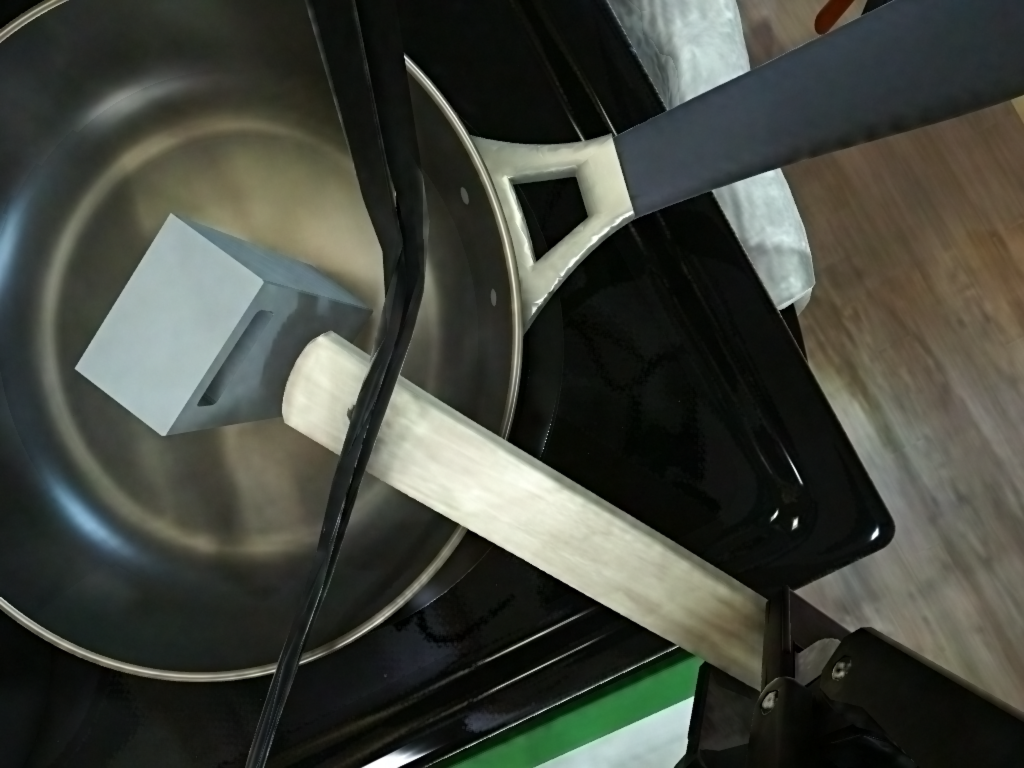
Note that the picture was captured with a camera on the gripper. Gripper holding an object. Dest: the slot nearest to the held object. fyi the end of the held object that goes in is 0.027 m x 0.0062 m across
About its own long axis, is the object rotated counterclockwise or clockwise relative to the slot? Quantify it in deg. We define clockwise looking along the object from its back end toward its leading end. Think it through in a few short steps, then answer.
Across its leading end, its midline runs from (281, 401) to (308, 336)
Matched to the slot, that would run from (275, 404) to (314, 334)
So it's rolled about 17° counterclockwise
Answer: Counterclockwise, 17 deg
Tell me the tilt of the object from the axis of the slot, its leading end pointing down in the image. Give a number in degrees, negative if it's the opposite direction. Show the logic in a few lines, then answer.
Leading end at (294, 369)
50 mm back along its center line: (467, 472)
If it were straight, that would be at (456, 489)
The difference has a component of 20.9 px up in the image
At about 4.14 px/mm, that's 20.9 / 4.14 = 5.0 mm
Its back end leans asin(5.0 / 50) = 6° that way, so its leading end points down in the image
Answer: 6
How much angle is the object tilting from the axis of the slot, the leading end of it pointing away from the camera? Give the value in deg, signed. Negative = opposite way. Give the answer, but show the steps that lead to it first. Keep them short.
If it were straight, the object would be seen about 68° from end-on
It's seen about 73° from end-on
Its back end leans 73 - 68 = 5° farther from the camera, so its leading end points closer to the camera
Answer: -5
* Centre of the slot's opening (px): (235, 358)
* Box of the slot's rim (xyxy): [194, 309, 275, 407]
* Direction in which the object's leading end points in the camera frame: [-0.86, -0.51, -0.01]
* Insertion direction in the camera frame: [-0.81, -0.58, 0.08]
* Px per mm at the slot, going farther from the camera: 1.9
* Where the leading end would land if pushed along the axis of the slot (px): (253, 338)
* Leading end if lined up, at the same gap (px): (277, 390)
